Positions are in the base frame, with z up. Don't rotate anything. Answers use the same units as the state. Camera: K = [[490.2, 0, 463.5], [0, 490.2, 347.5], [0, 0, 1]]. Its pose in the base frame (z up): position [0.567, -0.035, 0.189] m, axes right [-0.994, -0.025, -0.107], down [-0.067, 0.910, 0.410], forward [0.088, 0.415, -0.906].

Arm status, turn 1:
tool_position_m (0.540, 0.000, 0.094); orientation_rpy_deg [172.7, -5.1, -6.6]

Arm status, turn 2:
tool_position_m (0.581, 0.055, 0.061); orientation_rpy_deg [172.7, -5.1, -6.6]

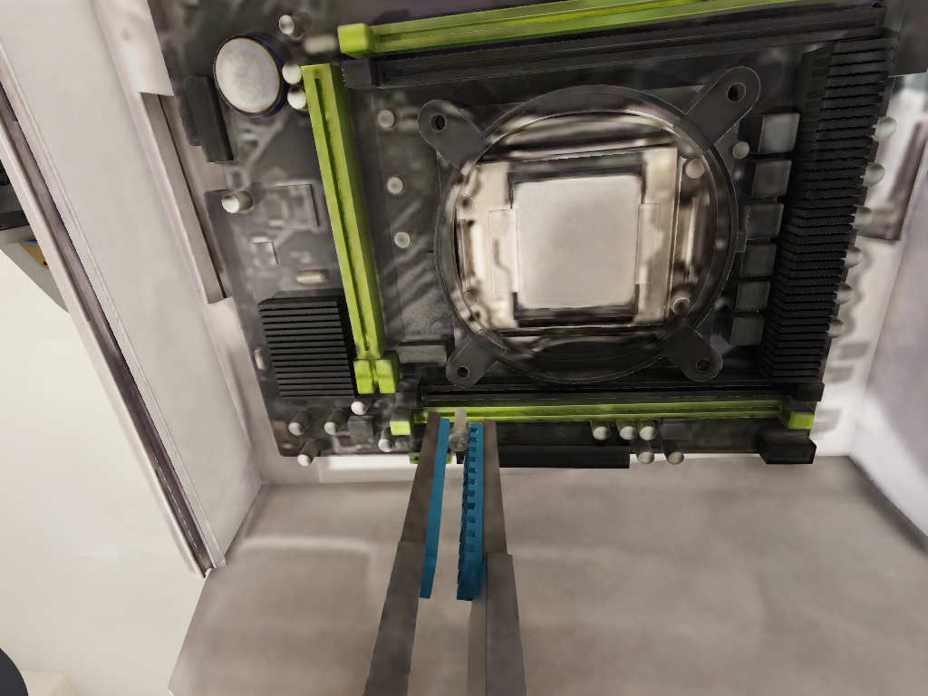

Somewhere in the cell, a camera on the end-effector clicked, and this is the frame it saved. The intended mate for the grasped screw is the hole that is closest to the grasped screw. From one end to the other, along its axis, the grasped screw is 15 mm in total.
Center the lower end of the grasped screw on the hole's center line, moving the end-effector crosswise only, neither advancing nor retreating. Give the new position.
(0.582, 0.045, 0.061)

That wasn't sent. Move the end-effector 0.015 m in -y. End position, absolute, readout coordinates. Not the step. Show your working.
Now at (0.581, 0.055, 0.061)
Move by (0.000, -0.015, 0.000)
x: 0.581 + 0.000 = 0.581
y: 0.055 - 0.015 = 0.040
z: 0.061 + 0.000 = 0.061
Answer: (0.581, 0.040, 0.061)
